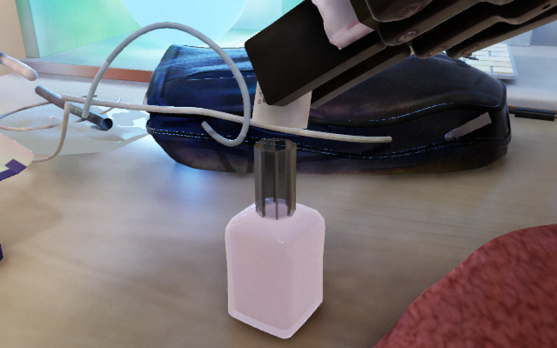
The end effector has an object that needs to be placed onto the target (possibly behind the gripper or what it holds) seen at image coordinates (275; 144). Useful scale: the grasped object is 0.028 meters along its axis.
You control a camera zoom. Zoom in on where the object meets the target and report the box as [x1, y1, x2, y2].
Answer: [230, 70, 330, 170]
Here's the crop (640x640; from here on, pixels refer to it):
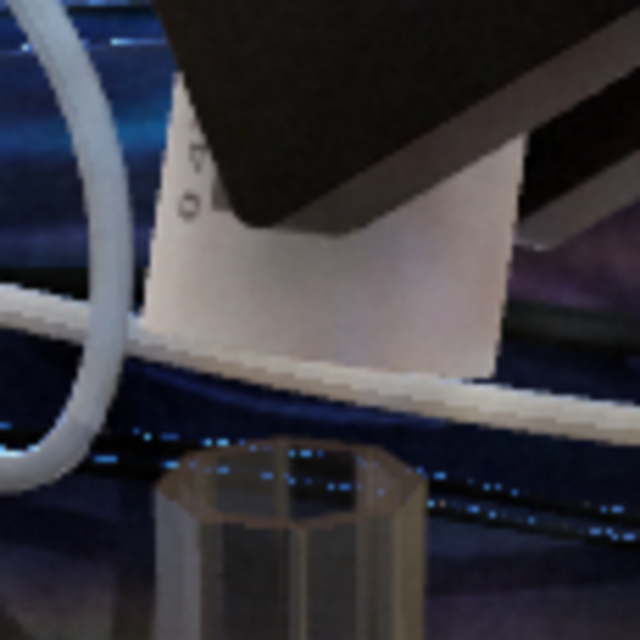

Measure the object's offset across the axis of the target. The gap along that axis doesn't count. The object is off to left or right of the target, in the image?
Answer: Right

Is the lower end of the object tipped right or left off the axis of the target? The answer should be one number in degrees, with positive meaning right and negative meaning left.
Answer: -8

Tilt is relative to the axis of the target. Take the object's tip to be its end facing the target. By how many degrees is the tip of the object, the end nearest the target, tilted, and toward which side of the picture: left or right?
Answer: 8° to the left

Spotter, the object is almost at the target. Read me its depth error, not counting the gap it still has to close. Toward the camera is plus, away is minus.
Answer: -2.2 mm

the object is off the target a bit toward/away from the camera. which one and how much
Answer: away, 2.2 mm

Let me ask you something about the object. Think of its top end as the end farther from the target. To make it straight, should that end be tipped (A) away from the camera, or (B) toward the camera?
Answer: B
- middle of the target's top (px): [290, 481]
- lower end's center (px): [317, 352]
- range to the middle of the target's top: 17.1 cm
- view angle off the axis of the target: 69°
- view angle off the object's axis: 86°
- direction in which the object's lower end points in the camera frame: [-0.14, 0.98, 0.15]
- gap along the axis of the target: 0.0061 m
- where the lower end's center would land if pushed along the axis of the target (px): [317, 466]
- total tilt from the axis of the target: 17°
